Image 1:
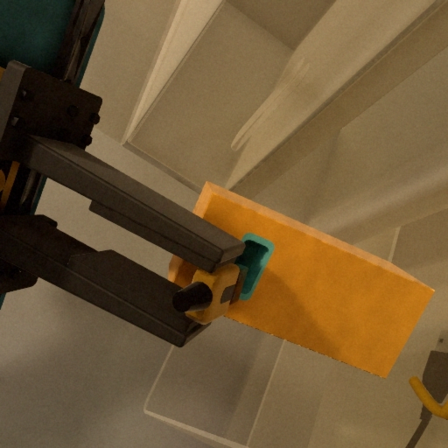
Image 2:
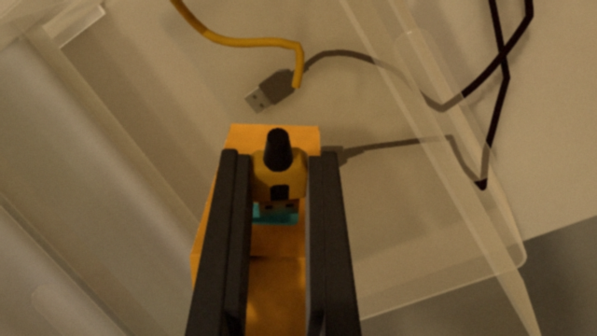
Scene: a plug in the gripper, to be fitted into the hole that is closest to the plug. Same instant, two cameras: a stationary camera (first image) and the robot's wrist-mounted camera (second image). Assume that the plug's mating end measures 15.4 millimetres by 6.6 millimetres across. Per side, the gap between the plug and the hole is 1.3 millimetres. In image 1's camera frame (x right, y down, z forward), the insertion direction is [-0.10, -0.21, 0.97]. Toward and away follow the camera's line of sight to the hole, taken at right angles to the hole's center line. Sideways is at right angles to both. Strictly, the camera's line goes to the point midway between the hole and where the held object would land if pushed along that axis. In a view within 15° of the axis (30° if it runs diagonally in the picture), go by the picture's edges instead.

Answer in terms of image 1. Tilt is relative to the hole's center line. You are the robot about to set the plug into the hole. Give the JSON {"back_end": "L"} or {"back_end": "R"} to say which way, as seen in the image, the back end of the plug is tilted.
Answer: {"back_end": "L"}
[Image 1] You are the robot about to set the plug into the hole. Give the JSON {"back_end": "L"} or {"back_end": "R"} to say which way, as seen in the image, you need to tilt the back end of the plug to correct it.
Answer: {"back_end": "R"}
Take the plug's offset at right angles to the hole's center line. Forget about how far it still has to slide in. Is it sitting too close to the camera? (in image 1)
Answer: No
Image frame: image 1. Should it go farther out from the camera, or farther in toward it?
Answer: Farther in toward the camera, 2.3 mm.
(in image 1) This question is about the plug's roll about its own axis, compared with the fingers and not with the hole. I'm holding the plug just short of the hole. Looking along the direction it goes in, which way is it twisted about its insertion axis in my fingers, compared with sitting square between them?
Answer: Counterclockwise
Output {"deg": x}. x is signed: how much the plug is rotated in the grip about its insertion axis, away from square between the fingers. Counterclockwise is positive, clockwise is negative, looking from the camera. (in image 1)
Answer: {"deg": 6.9}
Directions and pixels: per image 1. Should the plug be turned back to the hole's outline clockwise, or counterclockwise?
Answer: clockwise
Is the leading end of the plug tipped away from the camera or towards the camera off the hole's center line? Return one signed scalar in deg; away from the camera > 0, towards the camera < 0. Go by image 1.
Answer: +22.8
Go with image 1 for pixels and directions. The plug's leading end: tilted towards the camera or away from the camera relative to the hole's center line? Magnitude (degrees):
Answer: Away, 22.8 degrees
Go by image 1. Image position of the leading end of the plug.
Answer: (237, 282)
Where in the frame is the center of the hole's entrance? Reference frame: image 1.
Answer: (247, 267)
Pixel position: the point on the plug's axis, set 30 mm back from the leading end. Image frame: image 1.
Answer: (197, 296)
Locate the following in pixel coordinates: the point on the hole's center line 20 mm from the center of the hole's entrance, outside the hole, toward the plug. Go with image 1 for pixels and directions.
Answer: (257, 288)
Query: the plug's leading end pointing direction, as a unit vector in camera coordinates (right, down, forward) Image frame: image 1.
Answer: [0.38, 0.00, 0.93]
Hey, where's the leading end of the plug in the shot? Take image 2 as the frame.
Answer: (278, 208)
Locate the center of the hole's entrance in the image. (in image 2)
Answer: (262, 213)
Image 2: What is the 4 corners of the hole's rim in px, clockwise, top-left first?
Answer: (234, 204), (291, 206), (290, 223), (230, 221)
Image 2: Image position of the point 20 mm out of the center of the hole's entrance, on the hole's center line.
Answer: (261, 156)
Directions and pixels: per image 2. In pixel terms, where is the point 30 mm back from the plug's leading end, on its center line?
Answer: (278, 156)
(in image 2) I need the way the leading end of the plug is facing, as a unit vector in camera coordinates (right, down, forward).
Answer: [-0.03, 0.50, 0.86]
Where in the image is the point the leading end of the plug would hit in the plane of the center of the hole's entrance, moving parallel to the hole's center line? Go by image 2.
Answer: (278, 217)
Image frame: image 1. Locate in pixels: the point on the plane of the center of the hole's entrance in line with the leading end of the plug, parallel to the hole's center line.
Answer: (236, 279)
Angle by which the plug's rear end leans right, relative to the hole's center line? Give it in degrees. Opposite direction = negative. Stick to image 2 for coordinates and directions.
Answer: -1.1
